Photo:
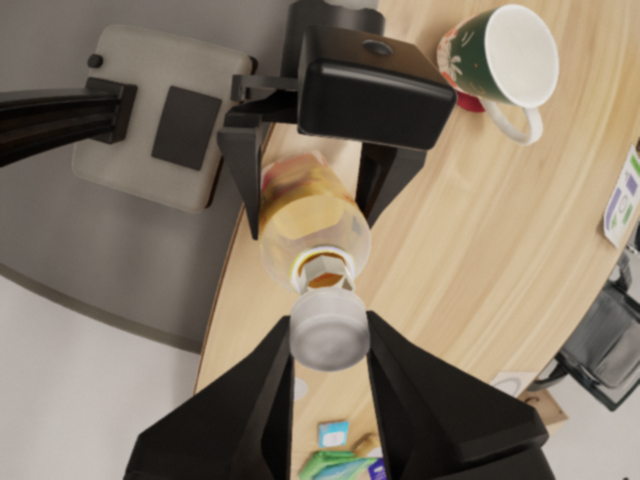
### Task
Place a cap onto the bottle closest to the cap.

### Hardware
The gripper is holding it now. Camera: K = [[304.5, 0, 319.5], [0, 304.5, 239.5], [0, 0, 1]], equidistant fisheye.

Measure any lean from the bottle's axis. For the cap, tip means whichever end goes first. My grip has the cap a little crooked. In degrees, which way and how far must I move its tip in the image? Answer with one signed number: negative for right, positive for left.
7°
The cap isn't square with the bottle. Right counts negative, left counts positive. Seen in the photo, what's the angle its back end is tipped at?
7°
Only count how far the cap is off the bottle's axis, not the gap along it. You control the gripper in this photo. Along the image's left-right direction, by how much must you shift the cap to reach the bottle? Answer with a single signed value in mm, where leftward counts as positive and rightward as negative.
-2.8 mm
